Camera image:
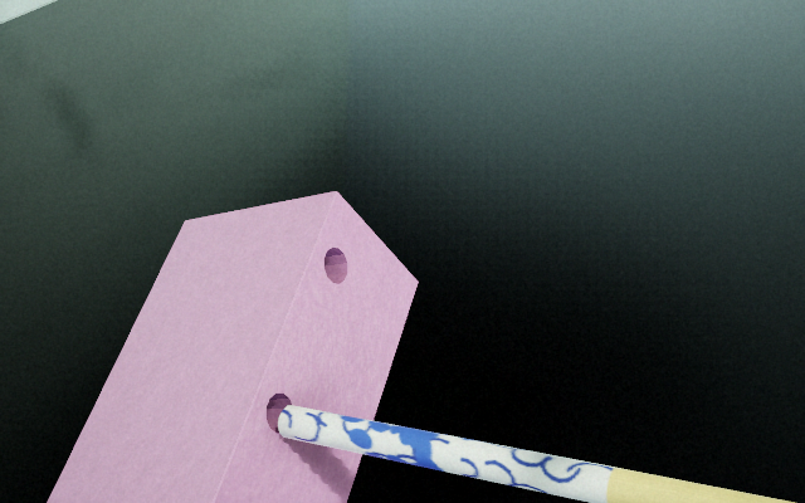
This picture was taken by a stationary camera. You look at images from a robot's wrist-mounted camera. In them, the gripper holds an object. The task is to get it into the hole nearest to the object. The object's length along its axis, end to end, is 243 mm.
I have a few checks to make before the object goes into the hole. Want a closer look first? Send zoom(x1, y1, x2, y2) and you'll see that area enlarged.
zoom(230, 330, 380, 480)
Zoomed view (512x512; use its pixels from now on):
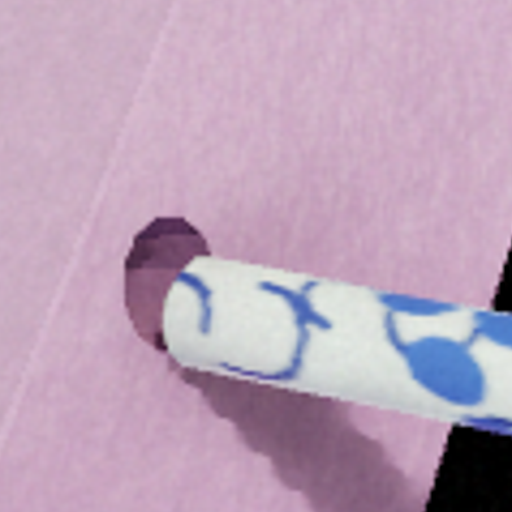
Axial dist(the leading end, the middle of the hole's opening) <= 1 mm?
Yes
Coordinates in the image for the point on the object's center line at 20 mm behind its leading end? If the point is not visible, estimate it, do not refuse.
(450, 362)
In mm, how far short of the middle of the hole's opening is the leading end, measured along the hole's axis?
0.7 mm
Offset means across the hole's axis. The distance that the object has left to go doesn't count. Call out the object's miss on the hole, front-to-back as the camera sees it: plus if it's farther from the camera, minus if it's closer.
+0.9 mm
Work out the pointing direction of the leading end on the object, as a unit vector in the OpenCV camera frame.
[-0.86, -0.08, 0.50]
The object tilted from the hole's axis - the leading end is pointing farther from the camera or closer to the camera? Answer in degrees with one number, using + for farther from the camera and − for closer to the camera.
-6.6
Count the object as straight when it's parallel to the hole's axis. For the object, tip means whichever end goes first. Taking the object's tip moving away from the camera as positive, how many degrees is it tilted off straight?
-6.6°
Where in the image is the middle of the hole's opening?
(170, 283)
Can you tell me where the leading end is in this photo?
(188, 309)
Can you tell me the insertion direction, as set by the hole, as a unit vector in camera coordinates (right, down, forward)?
[-0.81, 0.12, 0.58]
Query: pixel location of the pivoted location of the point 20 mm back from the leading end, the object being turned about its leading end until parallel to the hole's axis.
(431, 301)
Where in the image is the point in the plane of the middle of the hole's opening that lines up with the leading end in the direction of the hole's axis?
(179, 309)
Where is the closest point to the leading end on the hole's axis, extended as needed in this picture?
(178, 283)
